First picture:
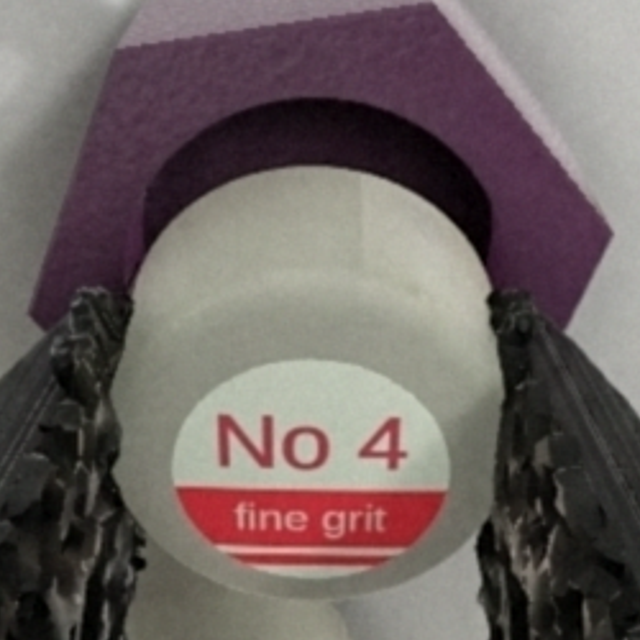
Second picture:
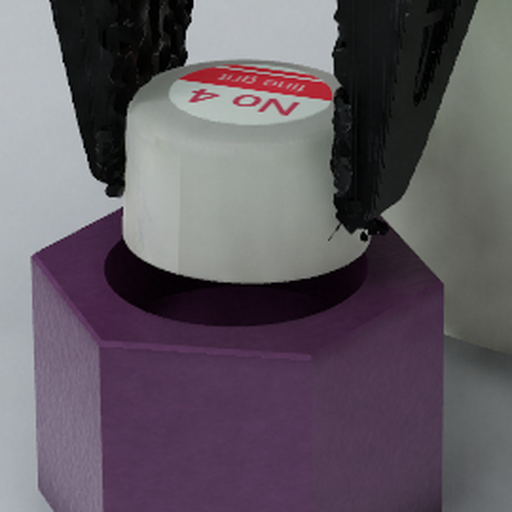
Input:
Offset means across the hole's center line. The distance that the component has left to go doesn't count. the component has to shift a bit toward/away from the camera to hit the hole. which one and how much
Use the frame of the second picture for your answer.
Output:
toward, 3.2 mm
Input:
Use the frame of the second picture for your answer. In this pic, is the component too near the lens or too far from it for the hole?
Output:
Too far
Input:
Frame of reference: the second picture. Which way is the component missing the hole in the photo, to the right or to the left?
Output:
It's missing it to the right.
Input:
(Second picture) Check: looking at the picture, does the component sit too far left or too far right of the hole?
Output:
Too far right
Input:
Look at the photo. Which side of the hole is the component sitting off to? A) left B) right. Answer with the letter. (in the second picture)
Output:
B
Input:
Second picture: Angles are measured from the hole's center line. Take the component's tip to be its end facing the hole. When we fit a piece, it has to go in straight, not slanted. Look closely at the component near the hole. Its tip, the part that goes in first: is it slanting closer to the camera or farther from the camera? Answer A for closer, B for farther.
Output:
A
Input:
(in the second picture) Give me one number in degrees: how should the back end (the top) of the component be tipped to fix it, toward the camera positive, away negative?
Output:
+3°
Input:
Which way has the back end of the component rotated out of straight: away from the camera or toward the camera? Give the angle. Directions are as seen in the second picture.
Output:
Away from the camera, 3°
